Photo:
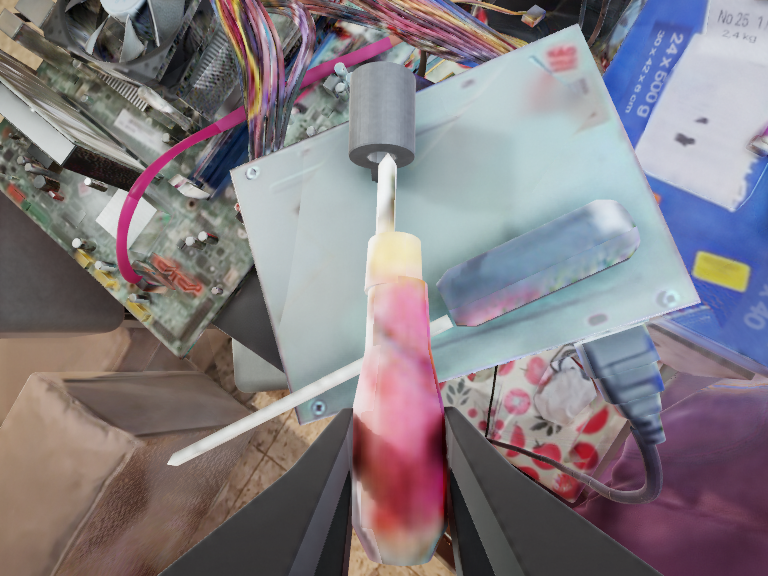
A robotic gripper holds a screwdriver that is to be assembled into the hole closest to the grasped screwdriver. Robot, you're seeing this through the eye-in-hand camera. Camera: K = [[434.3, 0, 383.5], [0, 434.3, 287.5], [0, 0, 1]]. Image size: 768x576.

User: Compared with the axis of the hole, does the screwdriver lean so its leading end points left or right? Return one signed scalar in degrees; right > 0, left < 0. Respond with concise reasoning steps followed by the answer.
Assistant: Leading end at (388, 152)
50 mm back along its center line: (383, 305)
If it were straight, that would be at (386, 313)
The difference has a component of 2.9 px left
At about 3.49 px/mm, that's 2.9 / 3.49 = 0.8 mm
Its back end leans asin(0.8 / 50) = 1° that way, so its leading end points right
So: 1
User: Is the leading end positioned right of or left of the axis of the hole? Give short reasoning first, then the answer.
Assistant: Leading end at (388, 152), hole at (381, 157)
Gap along the axis ≈ 2.1 mm
Pushed straight in, it lands at (388, 146)
Its miss has a component of 6.2 px right
Scale that way ≈ 3.1 px/mm
Offset = 6.2 / 3.1 = 2.0 mm
So: Right
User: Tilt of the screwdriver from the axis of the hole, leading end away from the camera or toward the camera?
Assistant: Away
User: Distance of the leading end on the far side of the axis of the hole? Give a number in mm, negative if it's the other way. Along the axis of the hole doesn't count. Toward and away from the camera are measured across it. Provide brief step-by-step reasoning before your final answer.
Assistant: Leading end at (388, 152), hole at (381, 157)
Gap along the axis ≈ 2.1 mm
Pushed straight in, it lands at (388, 146)
Its miss has a component of 11.7 px toward the camera
Scale that way ≈ 1.28 px/mm
Offset = 11.7 / 1.28 = 9.1 mm
So: -9.1
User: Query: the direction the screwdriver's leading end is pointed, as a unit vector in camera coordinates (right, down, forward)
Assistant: [0.03, -0.94, 0.34]
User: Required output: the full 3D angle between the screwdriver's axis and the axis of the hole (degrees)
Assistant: 14°
